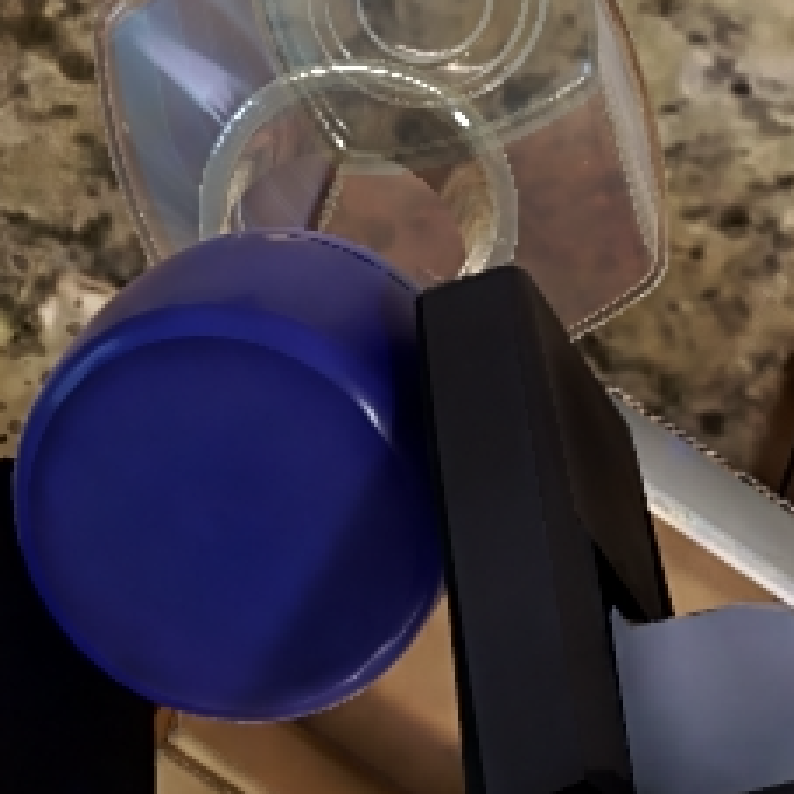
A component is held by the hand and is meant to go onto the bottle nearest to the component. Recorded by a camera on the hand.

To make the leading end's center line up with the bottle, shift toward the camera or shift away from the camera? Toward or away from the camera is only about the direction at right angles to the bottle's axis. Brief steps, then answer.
Leading end at [288, 413], bottle at [338, 274]
Gap along the axis ≈ 23.2 mm
Pushed straight on, it lands at [320, 311]
Its miss has a component of 40.9 px away from the camera
Scale that way ≈ 10.49 px/mm
Offset = 40.9 / 10.49 = 3.9 mm
=> Toward
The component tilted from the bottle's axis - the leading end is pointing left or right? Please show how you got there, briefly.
Leading end at [288, 413]
20 mm back along its center line: [223, 517]
If it were straight, that would be at [249, 536]
The difference has a component of 30.9 px left
At about 15.52 px/mm, that's 30.9 / 15.52 = 2.0 mm
Its rear end leans asin(2.0 / 20) = 6° that way, so its leading end points right
=> Right
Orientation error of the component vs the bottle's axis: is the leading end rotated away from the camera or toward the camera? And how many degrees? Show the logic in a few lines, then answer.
If it were straight, the component would be seen about 24° from end-on
It's seen about 23° from end-on
Its rear end leans 24 - 23 = 1° toward the camera, so its leading end points away from the camera
=> Away, 1 deg
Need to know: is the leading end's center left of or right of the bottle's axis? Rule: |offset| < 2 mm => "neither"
neither
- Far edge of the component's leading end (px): [235, 581]
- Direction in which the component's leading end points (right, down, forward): [0.24, -0.22, 0.95]
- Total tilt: 6 deg
